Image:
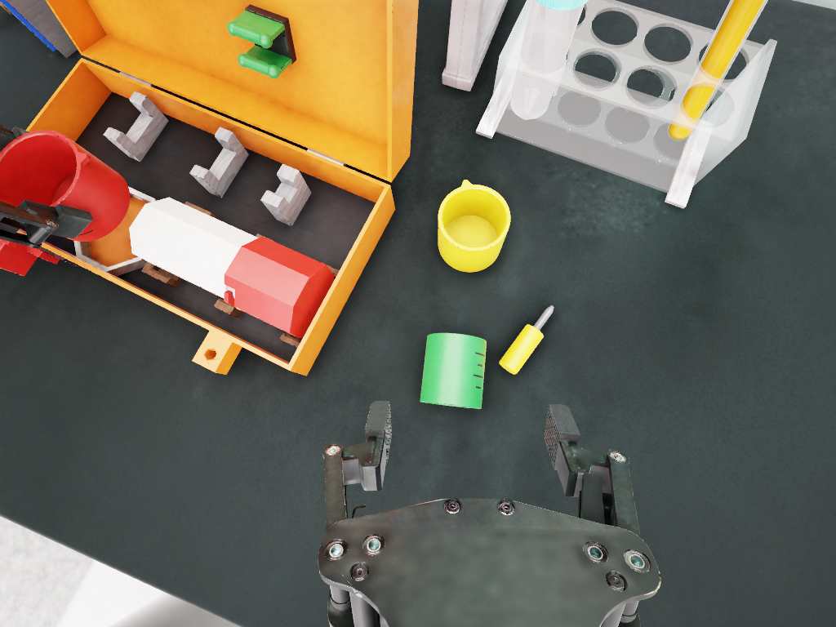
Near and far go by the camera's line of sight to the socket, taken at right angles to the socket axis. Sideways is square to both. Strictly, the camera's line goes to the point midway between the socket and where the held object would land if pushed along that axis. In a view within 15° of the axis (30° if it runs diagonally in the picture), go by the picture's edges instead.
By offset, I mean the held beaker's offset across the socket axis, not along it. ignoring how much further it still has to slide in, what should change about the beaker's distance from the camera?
make it farther

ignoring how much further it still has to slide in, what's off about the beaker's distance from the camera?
it's too close

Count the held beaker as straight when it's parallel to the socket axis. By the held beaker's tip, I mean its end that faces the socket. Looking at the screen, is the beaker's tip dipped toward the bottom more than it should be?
No

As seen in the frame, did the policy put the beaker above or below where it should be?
Above
